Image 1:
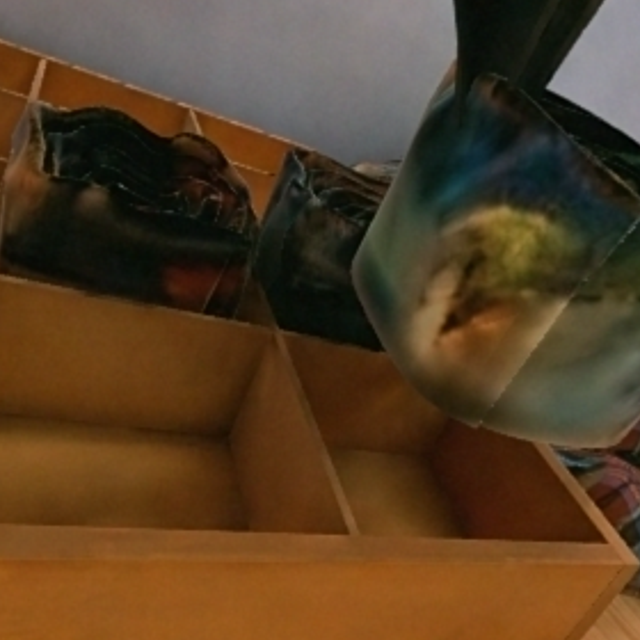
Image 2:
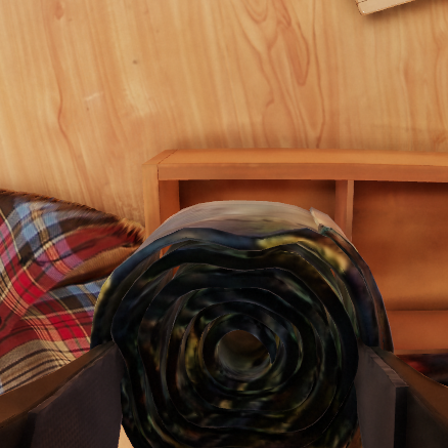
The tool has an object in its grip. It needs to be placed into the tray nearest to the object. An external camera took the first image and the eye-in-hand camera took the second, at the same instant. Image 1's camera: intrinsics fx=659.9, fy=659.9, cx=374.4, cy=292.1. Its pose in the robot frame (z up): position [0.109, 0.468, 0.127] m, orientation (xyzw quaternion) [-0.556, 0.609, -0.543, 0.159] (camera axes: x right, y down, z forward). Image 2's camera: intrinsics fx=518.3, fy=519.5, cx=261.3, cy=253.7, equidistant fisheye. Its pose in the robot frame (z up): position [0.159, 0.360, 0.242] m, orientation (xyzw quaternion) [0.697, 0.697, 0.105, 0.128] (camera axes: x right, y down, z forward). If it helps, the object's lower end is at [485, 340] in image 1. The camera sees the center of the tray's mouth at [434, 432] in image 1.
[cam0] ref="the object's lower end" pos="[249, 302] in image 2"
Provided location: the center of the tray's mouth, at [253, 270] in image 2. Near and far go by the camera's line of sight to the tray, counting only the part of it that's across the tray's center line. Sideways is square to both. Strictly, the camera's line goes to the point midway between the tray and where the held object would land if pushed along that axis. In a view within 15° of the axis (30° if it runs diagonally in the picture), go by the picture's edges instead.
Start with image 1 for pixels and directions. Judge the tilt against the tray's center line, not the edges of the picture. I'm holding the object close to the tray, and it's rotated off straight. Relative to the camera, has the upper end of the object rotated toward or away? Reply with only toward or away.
toward
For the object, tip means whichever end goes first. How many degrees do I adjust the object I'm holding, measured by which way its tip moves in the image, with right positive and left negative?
3°
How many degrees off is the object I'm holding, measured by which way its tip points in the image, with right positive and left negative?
-3°
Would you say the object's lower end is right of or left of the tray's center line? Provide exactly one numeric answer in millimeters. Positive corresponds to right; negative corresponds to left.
-1
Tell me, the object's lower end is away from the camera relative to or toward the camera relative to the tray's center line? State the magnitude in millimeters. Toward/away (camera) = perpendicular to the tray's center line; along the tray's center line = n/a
0 mm
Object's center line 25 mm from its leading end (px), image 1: [532, 268]
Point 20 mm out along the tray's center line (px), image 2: [250, 287]
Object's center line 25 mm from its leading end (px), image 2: [247, 327]
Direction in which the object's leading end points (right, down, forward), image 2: [0.02, -0.24, 0.97]
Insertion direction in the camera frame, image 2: [0.03, -0.32, 0.95]
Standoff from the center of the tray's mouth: 34 mm
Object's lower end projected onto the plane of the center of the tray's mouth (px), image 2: [253, 271]
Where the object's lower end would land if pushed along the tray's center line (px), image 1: [432, 430]
